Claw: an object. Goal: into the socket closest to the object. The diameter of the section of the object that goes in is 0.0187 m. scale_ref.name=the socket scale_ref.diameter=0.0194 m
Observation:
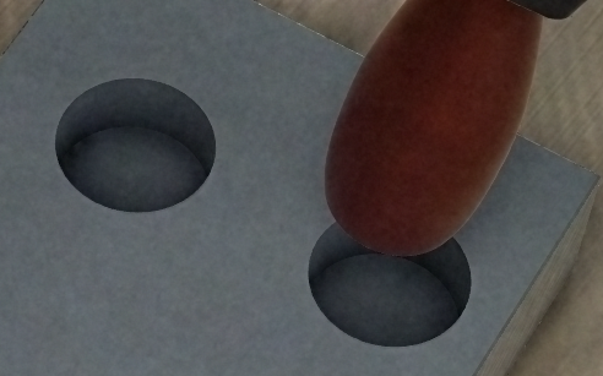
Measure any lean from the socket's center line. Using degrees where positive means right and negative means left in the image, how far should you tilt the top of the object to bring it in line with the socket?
-7°
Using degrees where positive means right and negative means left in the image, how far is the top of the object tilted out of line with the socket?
7°
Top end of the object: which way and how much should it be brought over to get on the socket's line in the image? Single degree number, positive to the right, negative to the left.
-7°
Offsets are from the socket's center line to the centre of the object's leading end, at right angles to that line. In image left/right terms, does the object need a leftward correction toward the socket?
No
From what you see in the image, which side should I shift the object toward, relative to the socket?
The right
